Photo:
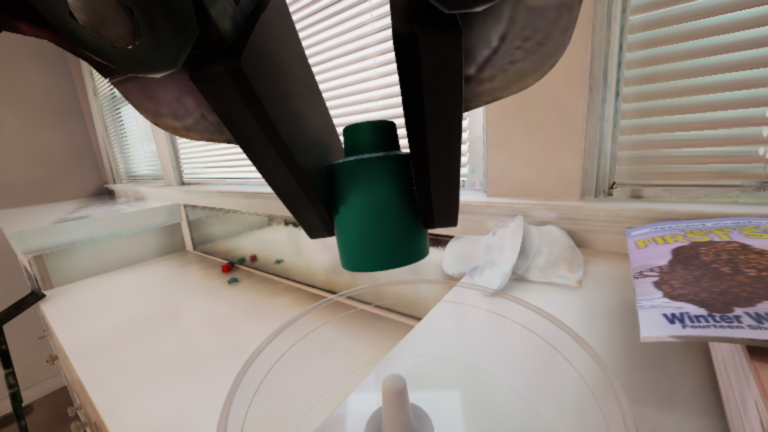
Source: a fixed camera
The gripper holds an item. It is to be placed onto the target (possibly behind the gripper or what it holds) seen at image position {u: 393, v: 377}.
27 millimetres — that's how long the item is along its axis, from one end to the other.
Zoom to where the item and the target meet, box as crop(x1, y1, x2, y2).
crop(170, 2, 600, 432)
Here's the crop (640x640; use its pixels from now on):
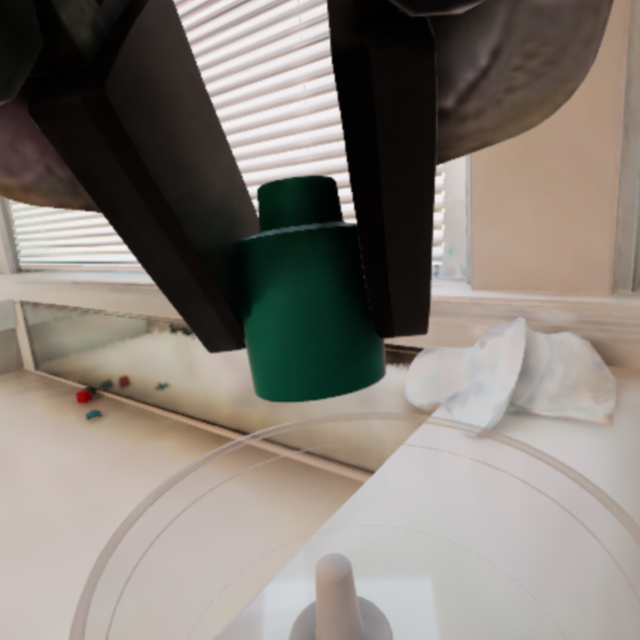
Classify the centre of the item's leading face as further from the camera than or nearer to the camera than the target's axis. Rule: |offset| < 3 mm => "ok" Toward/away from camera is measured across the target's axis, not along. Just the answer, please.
Nearer
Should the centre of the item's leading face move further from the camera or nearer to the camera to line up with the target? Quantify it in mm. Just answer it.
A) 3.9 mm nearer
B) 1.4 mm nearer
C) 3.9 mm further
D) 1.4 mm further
C
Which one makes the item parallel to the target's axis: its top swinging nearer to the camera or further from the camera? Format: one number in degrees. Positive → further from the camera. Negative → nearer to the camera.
-7
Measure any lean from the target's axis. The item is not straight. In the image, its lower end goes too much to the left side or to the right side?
right
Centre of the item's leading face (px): (321, 384)
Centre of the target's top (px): (332, 559)
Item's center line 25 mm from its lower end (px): (298, 200)
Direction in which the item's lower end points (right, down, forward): [0.12, 0.99, 0.11]
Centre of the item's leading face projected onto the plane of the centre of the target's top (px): (339, 577)
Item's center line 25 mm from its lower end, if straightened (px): (304, 197)
